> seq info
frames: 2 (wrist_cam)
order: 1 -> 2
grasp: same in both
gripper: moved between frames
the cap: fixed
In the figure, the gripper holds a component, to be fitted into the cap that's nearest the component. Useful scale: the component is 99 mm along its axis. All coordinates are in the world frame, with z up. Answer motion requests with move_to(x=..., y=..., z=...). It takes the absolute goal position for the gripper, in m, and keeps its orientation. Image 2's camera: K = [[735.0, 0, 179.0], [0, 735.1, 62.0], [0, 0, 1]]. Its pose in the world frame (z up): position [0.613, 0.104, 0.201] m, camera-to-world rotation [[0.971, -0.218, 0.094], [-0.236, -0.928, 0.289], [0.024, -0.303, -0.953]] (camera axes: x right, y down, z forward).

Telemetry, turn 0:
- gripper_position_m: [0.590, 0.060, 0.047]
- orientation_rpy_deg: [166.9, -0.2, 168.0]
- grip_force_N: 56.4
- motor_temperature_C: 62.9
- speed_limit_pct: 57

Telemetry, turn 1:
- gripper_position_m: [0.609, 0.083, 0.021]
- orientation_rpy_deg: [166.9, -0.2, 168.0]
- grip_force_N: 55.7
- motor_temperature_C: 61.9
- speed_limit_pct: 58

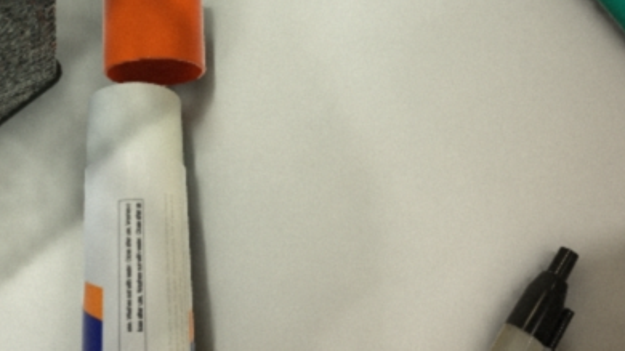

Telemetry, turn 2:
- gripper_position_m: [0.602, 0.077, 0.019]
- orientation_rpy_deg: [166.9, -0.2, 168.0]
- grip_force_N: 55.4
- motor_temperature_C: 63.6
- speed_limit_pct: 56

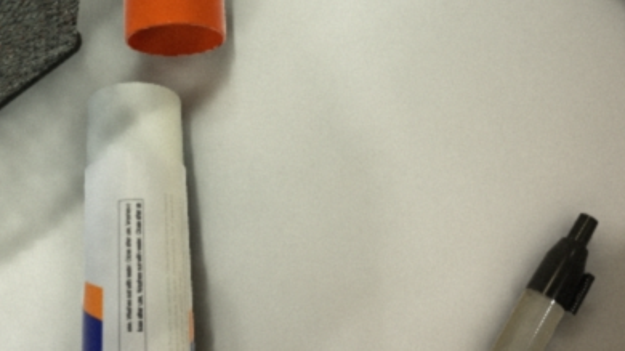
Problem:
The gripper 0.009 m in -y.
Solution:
move_to(x=0.602, y=0.068, z=0.019)
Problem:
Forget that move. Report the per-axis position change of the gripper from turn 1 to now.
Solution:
[-0.007, -0.006, -0.002]
